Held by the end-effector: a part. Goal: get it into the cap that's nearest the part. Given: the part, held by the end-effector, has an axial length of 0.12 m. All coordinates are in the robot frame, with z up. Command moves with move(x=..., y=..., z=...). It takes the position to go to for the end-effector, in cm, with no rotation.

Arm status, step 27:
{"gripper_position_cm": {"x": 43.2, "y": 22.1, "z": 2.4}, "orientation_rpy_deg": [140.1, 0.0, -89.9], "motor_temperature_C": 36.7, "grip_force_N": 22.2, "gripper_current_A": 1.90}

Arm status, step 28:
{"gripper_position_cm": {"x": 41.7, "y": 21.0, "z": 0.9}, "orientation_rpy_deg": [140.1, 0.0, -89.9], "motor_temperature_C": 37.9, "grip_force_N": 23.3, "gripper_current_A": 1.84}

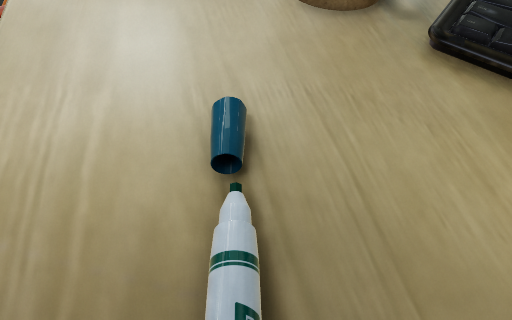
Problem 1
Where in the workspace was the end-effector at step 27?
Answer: {"x": 43.2, "y": 22.1, "z": 2.4}
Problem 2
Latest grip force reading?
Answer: 23.3 N
